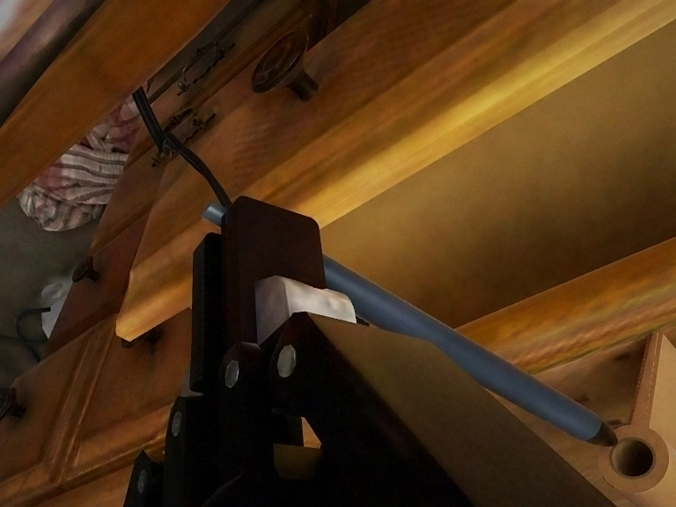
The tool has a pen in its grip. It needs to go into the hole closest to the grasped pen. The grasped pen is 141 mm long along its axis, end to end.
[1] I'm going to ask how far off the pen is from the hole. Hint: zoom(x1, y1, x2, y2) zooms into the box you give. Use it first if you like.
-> zoom(506, 337, 676, 507)
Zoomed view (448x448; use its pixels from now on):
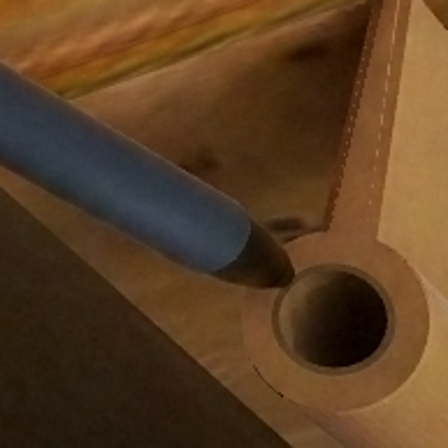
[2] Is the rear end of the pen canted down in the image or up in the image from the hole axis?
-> Up
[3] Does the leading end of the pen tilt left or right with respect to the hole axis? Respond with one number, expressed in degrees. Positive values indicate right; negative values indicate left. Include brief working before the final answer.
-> Leading end at [284, 276]
30 mm back along its center line: [102, 171]
If it were straight, that would be at [165, 169]
The difference has a component of 64.1 px left
At about 9.15 px/mm, that's 64.1 / 9.15 = 7.0 mm
Its rear end leans asin(7.0 / 30) = 13° that way, so its leading end points right
Answer: 13
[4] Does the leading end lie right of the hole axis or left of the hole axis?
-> Left
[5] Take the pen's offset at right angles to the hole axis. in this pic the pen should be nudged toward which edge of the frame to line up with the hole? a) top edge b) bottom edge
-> b
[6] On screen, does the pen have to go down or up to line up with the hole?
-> Down
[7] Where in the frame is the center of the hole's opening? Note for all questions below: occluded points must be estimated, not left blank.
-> [332, 318]
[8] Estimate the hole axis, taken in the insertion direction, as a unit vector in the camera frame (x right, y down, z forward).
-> [0.66, 0.53, 0.53]
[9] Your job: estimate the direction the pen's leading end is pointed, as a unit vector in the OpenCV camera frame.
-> [0.81, 0.48, 0.34]
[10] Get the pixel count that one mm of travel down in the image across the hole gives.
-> 8.8
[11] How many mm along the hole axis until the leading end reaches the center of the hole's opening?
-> 3.1 mm
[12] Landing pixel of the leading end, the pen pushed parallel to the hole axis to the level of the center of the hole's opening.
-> [295, 286]
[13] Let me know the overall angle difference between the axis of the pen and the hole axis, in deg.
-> 15
